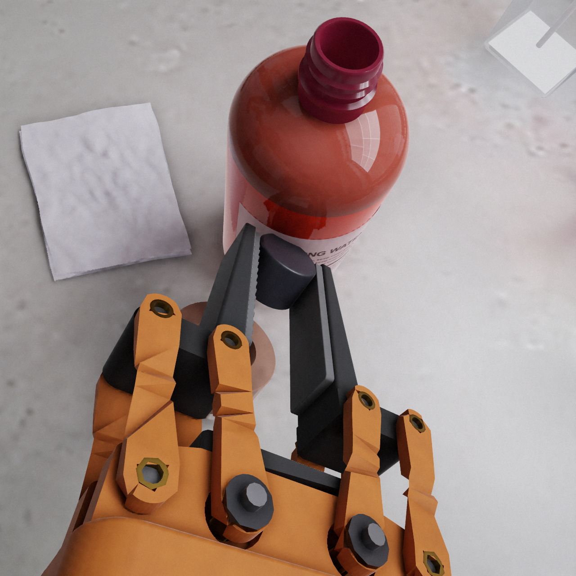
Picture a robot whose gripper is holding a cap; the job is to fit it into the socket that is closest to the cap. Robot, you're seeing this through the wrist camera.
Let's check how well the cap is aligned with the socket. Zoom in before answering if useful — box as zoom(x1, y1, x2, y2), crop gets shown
zoom(110, 210, 330, 430)
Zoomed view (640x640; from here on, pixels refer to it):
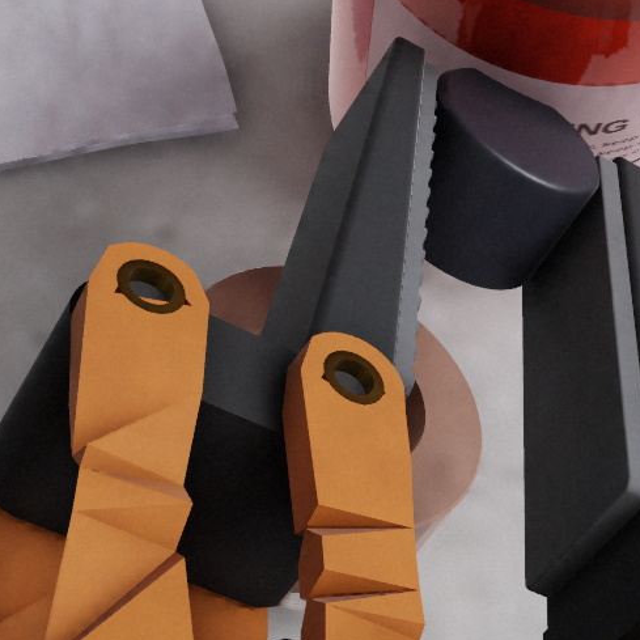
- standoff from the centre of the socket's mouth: 34 mm
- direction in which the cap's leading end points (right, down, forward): [-0.54, 0.73, 0.43]
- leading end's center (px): x=452, y=226
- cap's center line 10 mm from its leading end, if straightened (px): x=486, y=176
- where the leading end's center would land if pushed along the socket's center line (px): x=353, y=374
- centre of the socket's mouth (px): x=337, y=388
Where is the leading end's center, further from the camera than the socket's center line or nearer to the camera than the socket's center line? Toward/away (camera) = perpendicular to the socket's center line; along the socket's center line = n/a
further
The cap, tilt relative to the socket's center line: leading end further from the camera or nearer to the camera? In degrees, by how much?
8° nearer
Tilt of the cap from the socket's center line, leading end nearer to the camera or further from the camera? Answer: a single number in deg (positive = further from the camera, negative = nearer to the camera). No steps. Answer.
-8
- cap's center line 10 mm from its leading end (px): x=490, y=173
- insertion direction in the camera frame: [-0.48, 0.68, 0.55]
